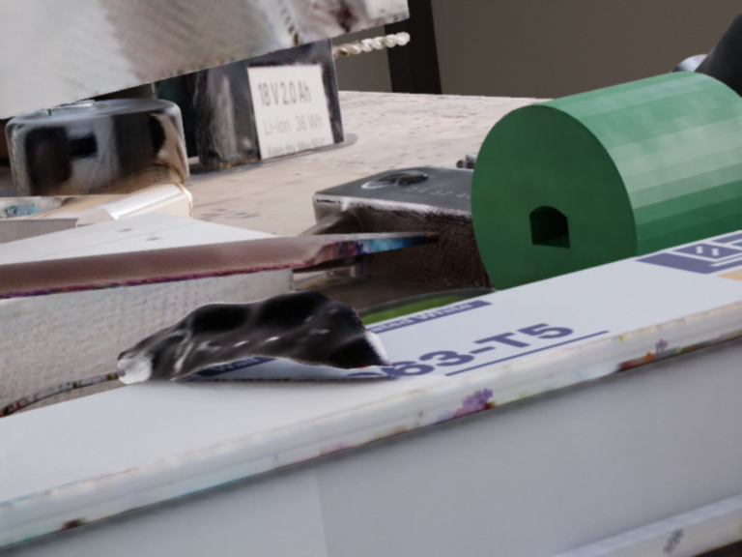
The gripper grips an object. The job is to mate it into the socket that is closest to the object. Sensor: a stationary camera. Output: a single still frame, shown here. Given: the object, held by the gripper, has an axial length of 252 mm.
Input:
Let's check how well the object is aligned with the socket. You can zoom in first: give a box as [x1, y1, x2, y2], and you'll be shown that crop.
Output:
[360, 60, 650, 350]
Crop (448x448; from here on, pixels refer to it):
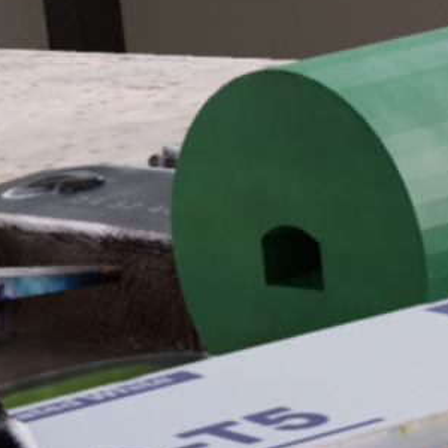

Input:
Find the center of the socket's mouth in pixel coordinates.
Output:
(291, 256)

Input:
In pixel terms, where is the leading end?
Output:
(117, 272)

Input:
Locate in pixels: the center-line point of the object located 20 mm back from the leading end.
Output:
(14, 281)

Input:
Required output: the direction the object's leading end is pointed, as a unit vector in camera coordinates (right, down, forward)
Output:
[0.79, -0.08, 0.61]

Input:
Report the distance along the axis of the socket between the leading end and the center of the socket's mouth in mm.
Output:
29 mm

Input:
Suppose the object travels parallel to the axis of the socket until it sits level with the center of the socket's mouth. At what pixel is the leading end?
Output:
(256, 236)

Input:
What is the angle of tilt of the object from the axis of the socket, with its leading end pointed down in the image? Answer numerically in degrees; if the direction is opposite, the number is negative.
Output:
8

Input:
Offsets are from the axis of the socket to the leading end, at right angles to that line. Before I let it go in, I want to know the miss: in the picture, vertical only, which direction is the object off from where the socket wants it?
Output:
Up

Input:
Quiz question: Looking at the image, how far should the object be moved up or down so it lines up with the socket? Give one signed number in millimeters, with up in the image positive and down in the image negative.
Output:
-5 mm

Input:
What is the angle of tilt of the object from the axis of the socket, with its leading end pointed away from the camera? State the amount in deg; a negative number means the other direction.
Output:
2

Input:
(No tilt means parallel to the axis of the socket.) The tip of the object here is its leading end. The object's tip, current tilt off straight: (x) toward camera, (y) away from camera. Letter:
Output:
y

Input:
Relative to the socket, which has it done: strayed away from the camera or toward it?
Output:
away

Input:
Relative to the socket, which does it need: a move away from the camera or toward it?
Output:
toward
